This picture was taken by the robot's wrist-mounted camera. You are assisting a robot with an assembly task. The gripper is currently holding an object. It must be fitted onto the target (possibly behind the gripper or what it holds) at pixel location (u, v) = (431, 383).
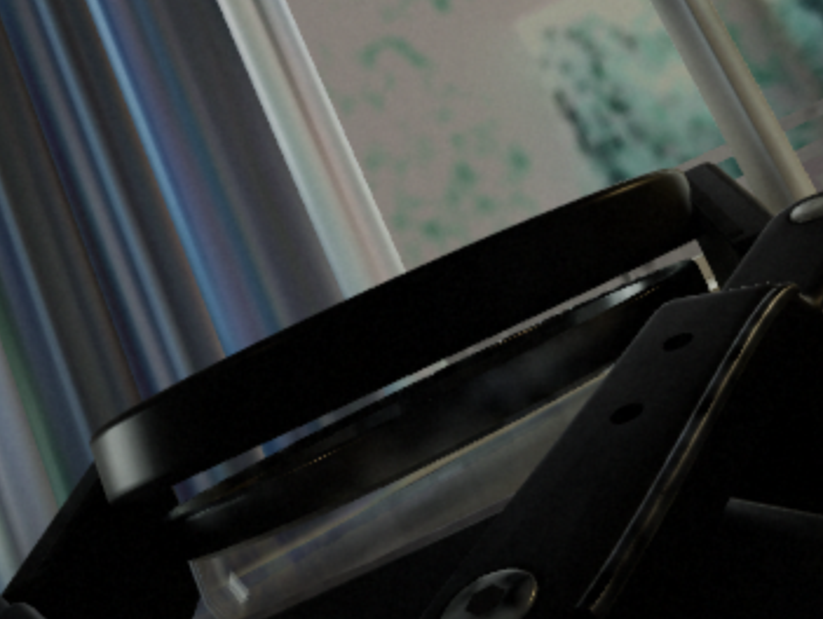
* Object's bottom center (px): [424, 365]
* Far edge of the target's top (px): [428, 374]
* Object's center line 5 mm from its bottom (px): [408, 328]
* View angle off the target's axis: 87.9°
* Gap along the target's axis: 2.5 mm
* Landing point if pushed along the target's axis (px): [432, 384]
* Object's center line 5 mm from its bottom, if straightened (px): [408, 329]

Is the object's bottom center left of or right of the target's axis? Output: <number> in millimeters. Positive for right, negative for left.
0.0

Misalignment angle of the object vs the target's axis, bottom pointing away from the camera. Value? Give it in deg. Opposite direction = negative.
-0.9

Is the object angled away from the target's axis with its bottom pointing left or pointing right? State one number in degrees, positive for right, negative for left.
-0.8
